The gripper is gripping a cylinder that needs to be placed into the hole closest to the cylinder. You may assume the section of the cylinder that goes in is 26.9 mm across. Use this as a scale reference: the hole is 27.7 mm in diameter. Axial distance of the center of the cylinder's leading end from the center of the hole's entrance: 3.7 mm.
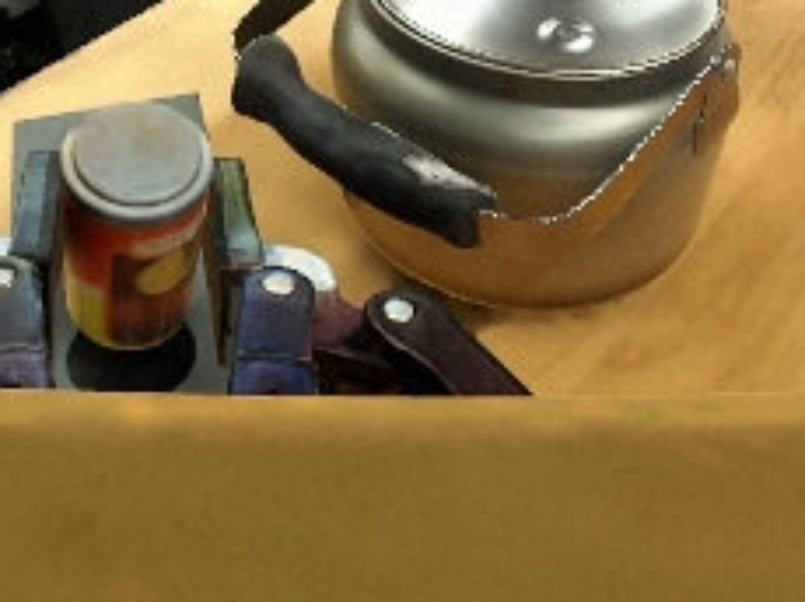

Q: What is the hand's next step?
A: Tilt the cylinder's tail end 7° to the left and 15° away from the viewer, pivoting on its bottom. Move the cylinder 2.0 mm to the left and 12.9 mm toward the viewer. Then guide it straight in.
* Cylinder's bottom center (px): (128, 297)
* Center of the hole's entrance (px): (130, 354)
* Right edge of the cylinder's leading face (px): (189, 288)
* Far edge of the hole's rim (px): (121, 308)
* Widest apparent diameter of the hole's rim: 132 px
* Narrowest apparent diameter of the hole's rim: 97 px
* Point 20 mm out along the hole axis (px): (116, 287)
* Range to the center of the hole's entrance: 22.4 cm
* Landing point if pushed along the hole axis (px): (131, 309)
